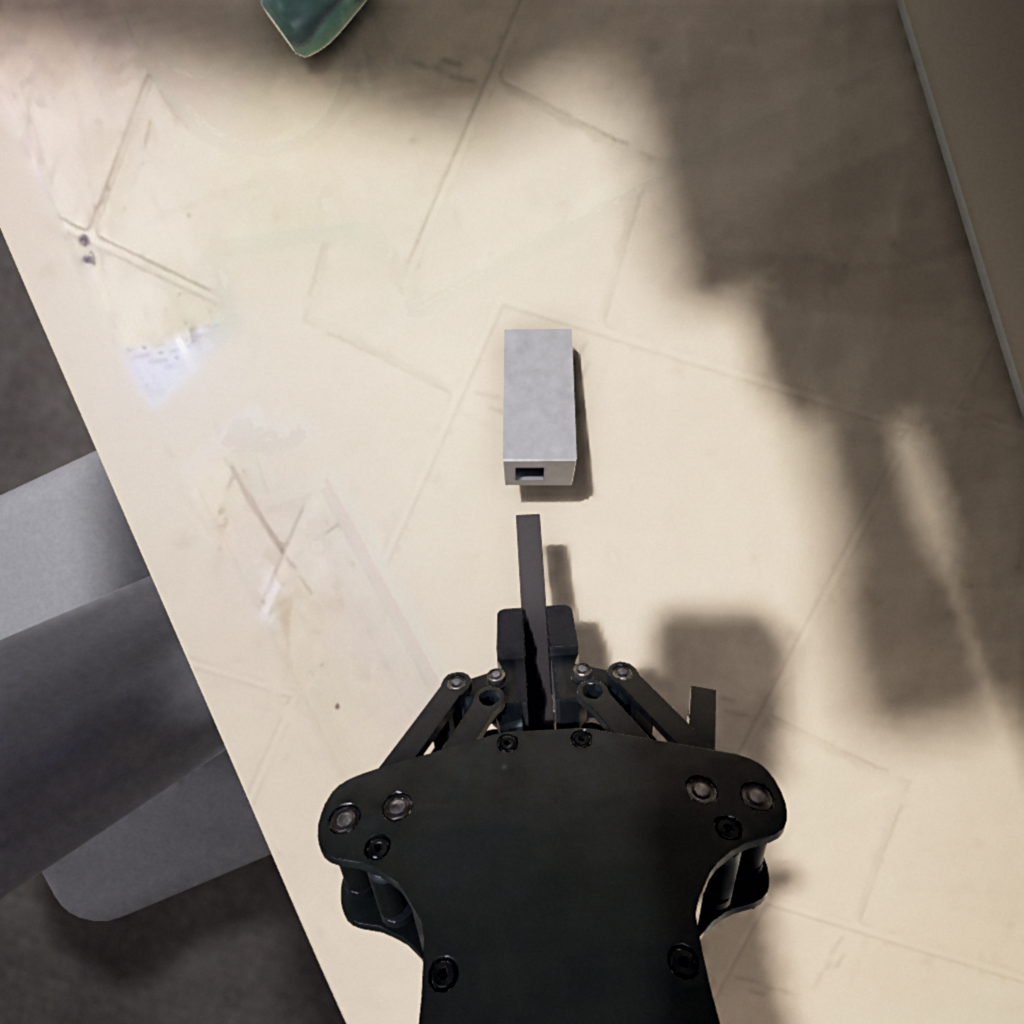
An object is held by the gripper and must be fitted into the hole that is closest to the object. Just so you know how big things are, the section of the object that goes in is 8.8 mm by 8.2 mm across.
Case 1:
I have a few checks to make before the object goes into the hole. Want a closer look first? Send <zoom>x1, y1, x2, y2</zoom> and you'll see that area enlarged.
<zoom>390, 420, 600, 630</zoom>
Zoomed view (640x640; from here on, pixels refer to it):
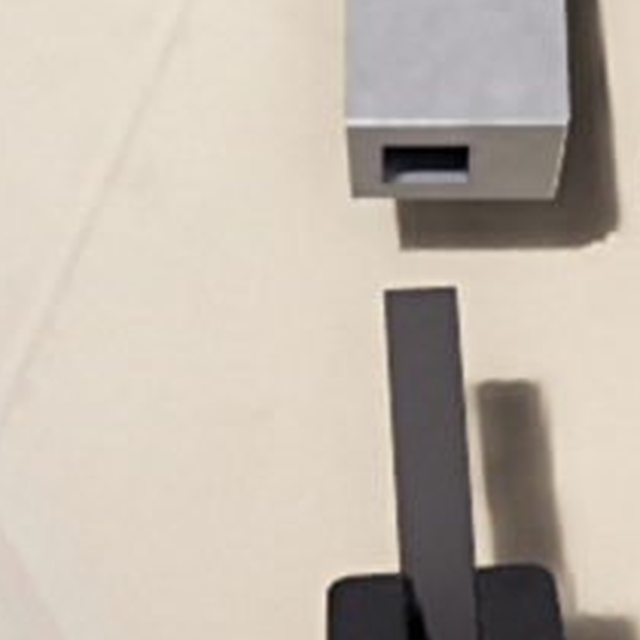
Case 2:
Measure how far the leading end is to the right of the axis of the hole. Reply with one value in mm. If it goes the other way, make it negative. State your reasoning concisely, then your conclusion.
Leading end at (421, 296), hole at (425, 164)
Gap along the axis ≈ 17.8 mm
Pushed straight in, it lands at (420, 143)
Its miss has a component of 4.5 px to the left
Scale that way ≈ 9.03 px/mm
Offset = 4.5 / 9.03 = 0.5 mm
Final answer: -0.5
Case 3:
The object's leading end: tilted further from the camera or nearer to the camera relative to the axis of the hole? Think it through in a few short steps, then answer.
If it were straight, the object would be seen about 70° from end-on
It's seen about 76° from end-on
Its rear end leans 76 - 70 = 6° further from the camera, so its leading end points nearer to the camera
Final answer: Nearer
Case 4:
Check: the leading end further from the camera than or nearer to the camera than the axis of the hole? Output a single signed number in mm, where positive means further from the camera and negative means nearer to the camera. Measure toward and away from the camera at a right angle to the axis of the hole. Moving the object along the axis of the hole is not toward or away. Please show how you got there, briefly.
Leading end at (421, 296), hole at (425, 164)
Gap along the axis ≈ 17.8 mm
Pushed straight in, it lands at (420, 143)
Its miss has a component of 21.6 px nearer to the camera
Scale that way ≈ 3.79 px/mm
Offset = 21.6 / 3.79 = 5.7 mm
Final answer: -5.7
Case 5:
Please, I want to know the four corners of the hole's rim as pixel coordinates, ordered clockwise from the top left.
(380, 145), (470, 144), (467, 183), (382, 183)
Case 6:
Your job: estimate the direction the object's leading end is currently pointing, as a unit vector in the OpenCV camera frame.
[-0.04, -0.97, 0.25]
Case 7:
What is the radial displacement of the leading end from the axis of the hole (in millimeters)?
5.7
